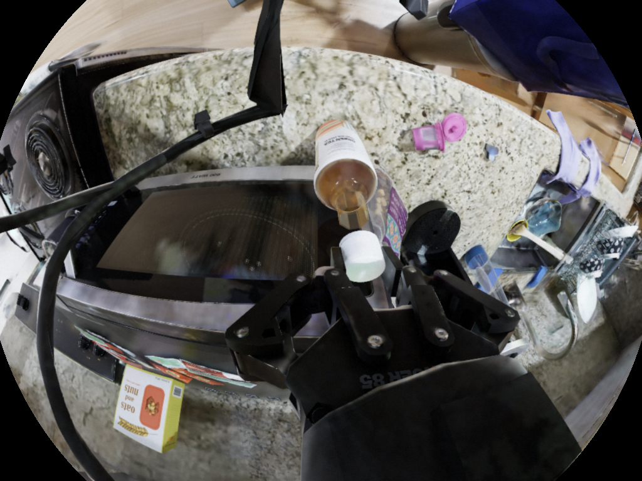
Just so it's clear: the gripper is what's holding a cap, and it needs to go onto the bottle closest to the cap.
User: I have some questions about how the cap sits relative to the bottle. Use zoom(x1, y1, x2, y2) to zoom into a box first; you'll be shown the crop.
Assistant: zoom(290, 190, 400, 300)
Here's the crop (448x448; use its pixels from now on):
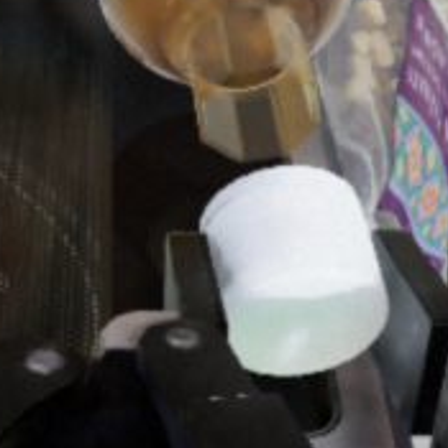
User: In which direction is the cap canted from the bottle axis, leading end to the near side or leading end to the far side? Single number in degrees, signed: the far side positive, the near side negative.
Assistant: -3.4
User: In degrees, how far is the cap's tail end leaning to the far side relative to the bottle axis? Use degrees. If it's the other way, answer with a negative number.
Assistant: 3.4
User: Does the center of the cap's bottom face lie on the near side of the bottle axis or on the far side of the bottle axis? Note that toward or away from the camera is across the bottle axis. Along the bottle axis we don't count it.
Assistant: far side
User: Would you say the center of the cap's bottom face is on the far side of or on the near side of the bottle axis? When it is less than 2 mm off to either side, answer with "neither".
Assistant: far side
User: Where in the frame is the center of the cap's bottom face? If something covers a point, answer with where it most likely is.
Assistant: [280, 224]
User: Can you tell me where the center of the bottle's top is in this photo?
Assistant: [258, 114]
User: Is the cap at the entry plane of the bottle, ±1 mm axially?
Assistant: no
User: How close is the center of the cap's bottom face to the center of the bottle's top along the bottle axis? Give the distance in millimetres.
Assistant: 22.8 mm
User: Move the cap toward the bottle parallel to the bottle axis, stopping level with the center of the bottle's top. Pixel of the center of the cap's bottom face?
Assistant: [264, 145]
